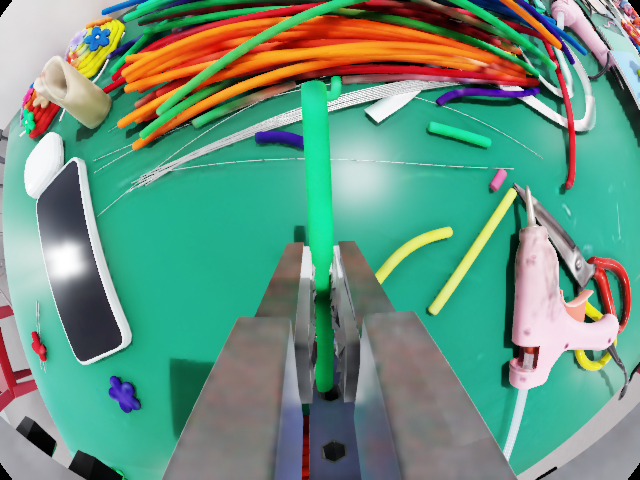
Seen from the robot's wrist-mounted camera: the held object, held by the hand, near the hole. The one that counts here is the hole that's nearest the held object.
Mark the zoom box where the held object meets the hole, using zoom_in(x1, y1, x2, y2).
zoom_in(280, 310, 380, 410)
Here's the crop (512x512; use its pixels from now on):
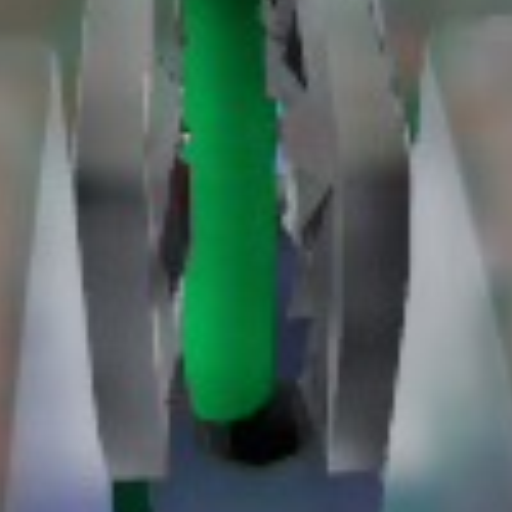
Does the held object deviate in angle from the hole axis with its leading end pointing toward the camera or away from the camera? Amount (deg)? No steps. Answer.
Toward, 3 deg
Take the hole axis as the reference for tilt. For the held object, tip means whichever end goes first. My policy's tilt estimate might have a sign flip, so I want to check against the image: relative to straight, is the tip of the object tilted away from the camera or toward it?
The tip is tilted toward the camera.
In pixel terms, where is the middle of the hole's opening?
x=258, y=424
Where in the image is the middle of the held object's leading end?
x=223, y=399
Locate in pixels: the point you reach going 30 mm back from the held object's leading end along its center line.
x=211, y=37
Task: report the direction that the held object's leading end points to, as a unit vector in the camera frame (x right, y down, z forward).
[0.03, 0.96, 0.28]
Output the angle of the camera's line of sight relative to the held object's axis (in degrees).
42 deg
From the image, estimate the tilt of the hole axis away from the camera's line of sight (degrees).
38 deg
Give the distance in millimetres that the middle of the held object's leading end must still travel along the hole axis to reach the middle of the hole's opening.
3 mm
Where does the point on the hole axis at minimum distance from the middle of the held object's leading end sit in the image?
x=255, y=401
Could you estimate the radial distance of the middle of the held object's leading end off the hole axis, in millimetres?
2 mm
